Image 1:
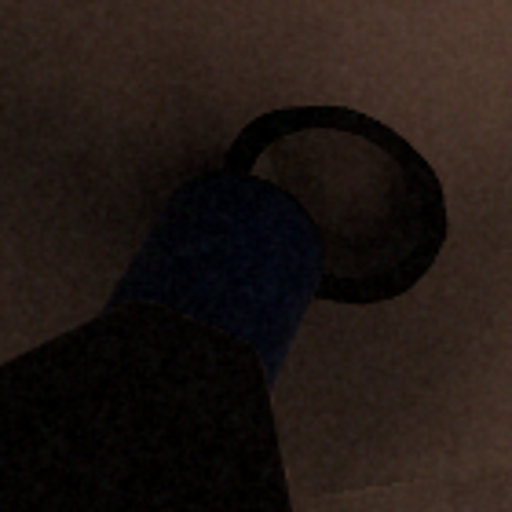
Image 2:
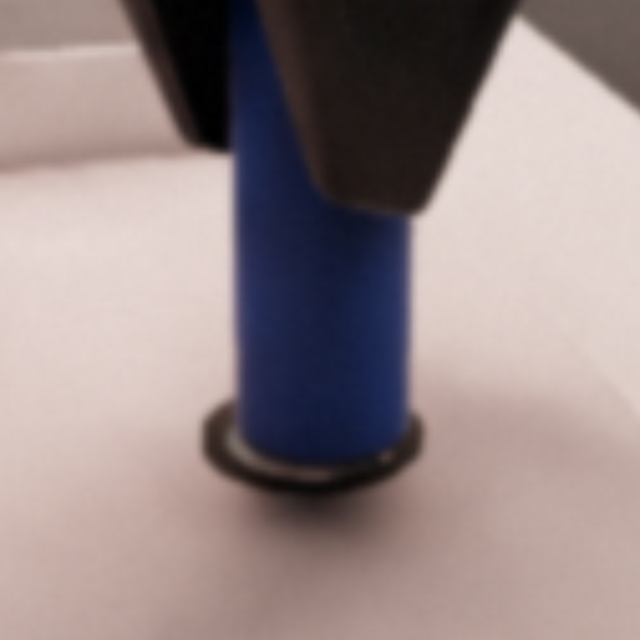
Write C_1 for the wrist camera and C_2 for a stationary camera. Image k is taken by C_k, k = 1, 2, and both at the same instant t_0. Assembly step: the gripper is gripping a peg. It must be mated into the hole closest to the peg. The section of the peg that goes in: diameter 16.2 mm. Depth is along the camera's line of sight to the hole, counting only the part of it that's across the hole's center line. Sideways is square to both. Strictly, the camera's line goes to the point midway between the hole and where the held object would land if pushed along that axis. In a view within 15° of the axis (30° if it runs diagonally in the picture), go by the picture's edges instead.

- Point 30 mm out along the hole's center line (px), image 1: (238, 405)

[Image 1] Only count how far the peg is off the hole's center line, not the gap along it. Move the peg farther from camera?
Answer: No

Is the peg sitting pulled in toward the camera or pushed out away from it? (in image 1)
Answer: Pushed out away from the camera, 4.9 mm.
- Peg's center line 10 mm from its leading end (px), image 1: (210, 303)
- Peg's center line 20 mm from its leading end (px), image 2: (322, 228)
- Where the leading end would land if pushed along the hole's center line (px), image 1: (257, 215)
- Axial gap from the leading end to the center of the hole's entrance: 4.9 mm
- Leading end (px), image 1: (242, 242)
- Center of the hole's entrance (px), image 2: (312, 433)
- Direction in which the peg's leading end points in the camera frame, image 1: [0.27, -0.51, 0.82]
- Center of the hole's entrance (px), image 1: (333, 207)
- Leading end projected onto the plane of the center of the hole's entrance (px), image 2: (322, 475)

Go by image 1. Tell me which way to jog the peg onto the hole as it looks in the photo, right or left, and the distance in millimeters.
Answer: Right, 6.1 millimeters
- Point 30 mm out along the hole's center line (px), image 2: (314, 144)
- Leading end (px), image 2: (322, 428)

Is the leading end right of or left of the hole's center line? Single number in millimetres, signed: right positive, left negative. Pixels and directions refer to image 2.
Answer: 0.9

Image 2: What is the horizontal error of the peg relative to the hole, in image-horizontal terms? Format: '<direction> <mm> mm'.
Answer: right 0.9 mm
